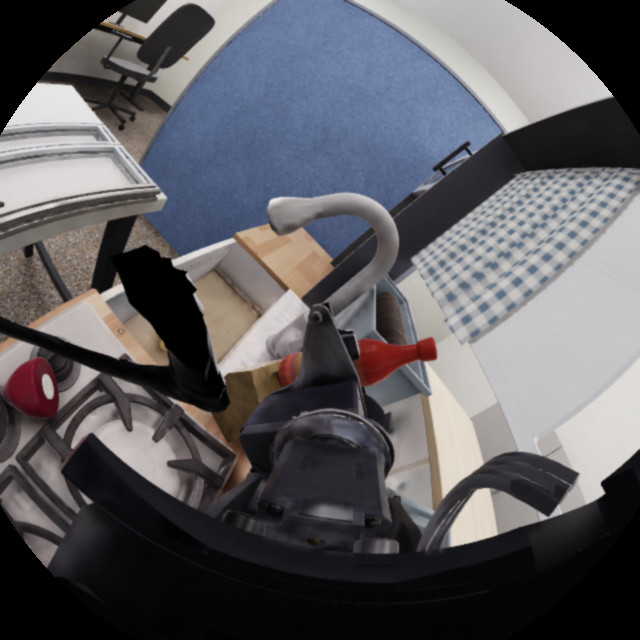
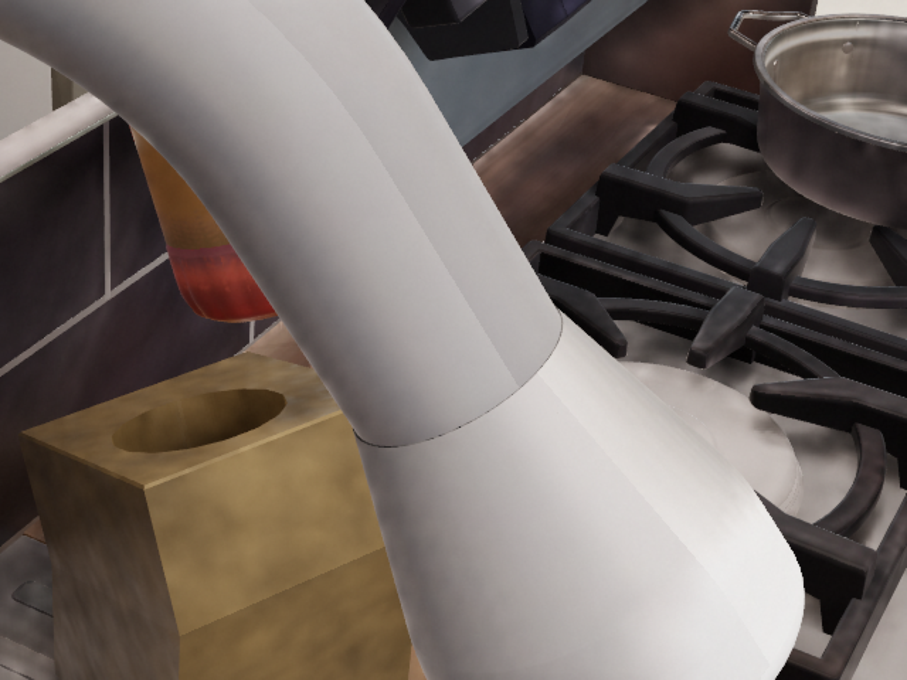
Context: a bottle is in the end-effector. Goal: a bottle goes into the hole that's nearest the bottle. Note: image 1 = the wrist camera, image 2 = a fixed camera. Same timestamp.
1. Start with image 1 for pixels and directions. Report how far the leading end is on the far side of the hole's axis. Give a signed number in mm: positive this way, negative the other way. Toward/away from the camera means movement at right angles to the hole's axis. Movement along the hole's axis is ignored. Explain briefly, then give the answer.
Image 1: leading end at (287,375), hole at (279,389)
Image 2: leading end at (275,297), hole at (199,419)
Let g be the gap along the axis, d the offset away from image 1's camera, and s the offset downward in image 1
s ≈ -11.3 mm
In image 1 it looks 6.8 mm out along the axis: 0.79 g + 0.61 d + 0.02 s = 6.8
In image 2 it looks 19.0 mm across the axis (right is positive): -0.98 d - 0.2 s = 19.0
Solving: g = 22.1 mm, d = -17.1 mm
Final answer: -17.1
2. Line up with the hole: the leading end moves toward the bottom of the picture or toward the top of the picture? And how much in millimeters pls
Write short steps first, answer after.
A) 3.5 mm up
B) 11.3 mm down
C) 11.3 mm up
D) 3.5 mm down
Leading end at (287,375), hole at (279,389)
Gap along the axis ≈ 22.1 mm
Pushed straight in, it lands at (266,377)
Its miss has a component of 12.9 px toward the top of the picture
Scale that way ≈ 1.14 px/mm
Offset = 12.9 / 1.14 = 11.3 mm
Final answer: B
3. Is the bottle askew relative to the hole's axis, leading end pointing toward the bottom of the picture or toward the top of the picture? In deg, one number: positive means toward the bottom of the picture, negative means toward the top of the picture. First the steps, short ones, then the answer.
Leading end at (287,375)
50 mm back along its center line: (346,366)
If it were straight, that would be at (344,368)
The difference has a component of 2.1 px toward the top of the picture
At about 1.39 px/mm, that's 2.1 / 1.39 = 1.5 mm
Its back end leans asin(1.5 / 50) = 2° that way, so its leading end points toward the bottom of the picture
Final answer: 2
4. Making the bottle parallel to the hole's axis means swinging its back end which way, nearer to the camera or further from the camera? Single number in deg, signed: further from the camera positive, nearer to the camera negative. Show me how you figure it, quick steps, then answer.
If it were straight, the bottle would be seen about 54° from end-on
It's seen about 59° from end-on
Its back end leans 59 - 54 = 5° further from the camera, so its leading end points nearer to the camera
Final answer: -5
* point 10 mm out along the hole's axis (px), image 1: (288,389)
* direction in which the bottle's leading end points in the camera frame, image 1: [-0.90, 0.22, 0.36]
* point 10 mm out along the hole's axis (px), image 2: (188,371)
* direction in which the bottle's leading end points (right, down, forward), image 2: [0.24, 0.91, 0.32]
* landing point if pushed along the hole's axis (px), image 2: (299,407)
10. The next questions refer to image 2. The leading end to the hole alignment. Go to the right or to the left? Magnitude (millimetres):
19.2 mm left
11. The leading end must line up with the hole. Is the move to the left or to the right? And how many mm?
19.2 mm left
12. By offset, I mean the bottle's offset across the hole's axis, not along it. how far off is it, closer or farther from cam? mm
closer, 7.1 mm
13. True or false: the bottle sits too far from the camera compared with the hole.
False
